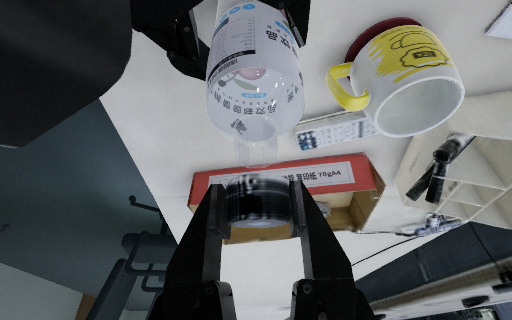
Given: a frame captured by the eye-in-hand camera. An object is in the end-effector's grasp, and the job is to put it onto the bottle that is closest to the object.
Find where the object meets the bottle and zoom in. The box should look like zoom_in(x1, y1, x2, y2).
zoom_in(170, 120, 310, 260)
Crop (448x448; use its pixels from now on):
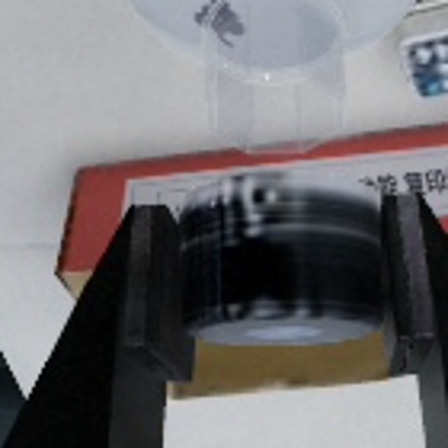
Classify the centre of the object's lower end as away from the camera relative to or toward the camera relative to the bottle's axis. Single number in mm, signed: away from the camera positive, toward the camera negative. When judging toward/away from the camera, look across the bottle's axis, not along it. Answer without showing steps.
-3.9
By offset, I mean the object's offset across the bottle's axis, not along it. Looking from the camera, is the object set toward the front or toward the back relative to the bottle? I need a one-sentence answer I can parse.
It is set toward the front.
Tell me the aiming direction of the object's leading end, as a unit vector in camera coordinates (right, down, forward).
[-0.02, -0.93, 0.38]
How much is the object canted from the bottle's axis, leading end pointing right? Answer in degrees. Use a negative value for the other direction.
+0.3
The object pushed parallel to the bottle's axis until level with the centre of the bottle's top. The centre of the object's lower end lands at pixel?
(276, 103)
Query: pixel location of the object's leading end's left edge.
(178, 205)
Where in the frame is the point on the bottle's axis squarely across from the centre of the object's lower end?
(278, 215)
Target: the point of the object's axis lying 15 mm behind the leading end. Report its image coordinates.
(281, 297)
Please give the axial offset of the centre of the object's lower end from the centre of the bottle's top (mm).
19.9
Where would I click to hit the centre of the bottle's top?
(275, 116)
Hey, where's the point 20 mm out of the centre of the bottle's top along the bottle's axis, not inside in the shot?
(278, 215)
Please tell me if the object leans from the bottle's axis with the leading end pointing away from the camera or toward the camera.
Toward
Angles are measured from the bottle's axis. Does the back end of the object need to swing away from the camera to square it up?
No
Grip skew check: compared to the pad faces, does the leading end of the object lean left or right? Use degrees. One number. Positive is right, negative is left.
+0.5
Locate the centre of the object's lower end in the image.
(279, 202)
